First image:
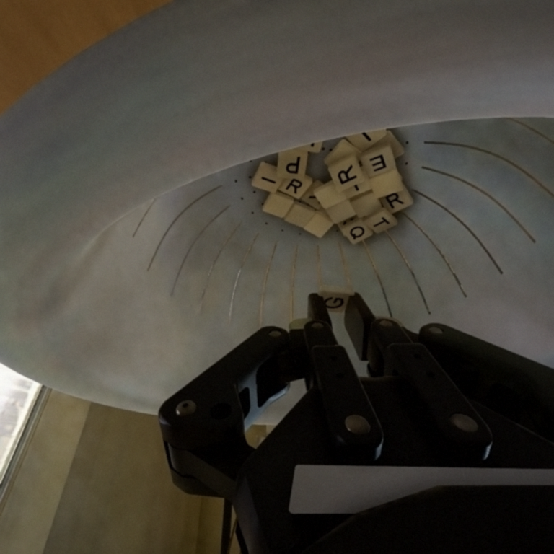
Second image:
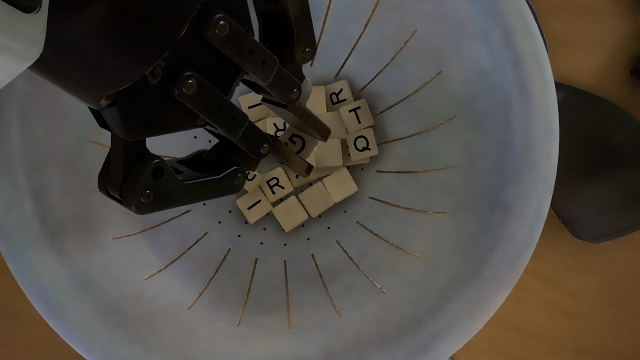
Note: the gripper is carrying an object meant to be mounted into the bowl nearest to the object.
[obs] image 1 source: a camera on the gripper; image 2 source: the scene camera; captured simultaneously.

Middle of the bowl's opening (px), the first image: (331, 265)
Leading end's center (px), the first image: (332, 296)
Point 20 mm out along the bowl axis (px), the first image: (336, 296)
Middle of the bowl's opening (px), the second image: (277, 140)
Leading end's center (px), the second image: (296, 146)
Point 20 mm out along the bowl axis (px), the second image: (276, 134)
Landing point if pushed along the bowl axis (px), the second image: (295, 150)
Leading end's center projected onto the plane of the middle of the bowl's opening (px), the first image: (329, 277)
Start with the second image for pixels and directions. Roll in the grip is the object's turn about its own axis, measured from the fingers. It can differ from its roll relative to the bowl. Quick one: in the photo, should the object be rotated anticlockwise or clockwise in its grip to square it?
It should be rotated anticlockwise in its grip.
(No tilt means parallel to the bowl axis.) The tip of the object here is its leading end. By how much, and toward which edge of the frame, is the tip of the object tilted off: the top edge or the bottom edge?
3° toward the bottom edge
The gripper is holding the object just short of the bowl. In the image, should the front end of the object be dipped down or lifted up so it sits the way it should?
up
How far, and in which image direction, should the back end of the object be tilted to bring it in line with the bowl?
5° to the right
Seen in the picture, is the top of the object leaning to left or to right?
left
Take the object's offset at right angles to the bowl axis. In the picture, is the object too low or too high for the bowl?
It's too low in the picture.
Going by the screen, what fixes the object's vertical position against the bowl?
Bring it higher
